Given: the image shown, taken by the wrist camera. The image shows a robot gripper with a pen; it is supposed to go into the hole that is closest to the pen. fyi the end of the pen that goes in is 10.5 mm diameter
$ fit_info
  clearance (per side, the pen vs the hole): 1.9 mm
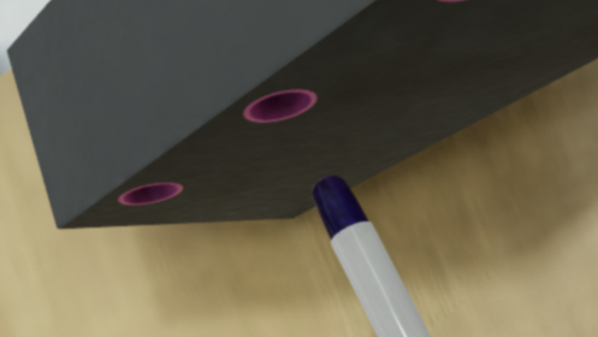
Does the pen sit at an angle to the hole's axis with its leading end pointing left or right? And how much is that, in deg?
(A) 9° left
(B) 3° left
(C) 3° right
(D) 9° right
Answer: A

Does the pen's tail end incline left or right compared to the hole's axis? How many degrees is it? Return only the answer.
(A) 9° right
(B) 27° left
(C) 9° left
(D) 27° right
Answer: A

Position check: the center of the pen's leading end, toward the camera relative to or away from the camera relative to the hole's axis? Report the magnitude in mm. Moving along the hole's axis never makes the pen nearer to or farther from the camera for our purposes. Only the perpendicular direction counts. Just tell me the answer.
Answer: 2.1 mm away

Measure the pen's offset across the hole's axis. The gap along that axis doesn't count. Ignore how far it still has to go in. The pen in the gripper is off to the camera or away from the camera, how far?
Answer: Away from the camera, 2.1 mm.

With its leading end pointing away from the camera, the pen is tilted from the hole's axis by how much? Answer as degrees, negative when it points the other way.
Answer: 10

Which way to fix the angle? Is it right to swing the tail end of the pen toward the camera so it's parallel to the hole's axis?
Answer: no

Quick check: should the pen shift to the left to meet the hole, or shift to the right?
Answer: It should shift to the left.

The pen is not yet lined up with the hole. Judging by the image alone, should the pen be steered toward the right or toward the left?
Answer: Toward the left
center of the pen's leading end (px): [324, 180]
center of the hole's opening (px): [280, 106]
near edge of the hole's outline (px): [276, 94]

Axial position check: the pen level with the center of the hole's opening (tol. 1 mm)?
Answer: no
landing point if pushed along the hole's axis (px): [301, 104]
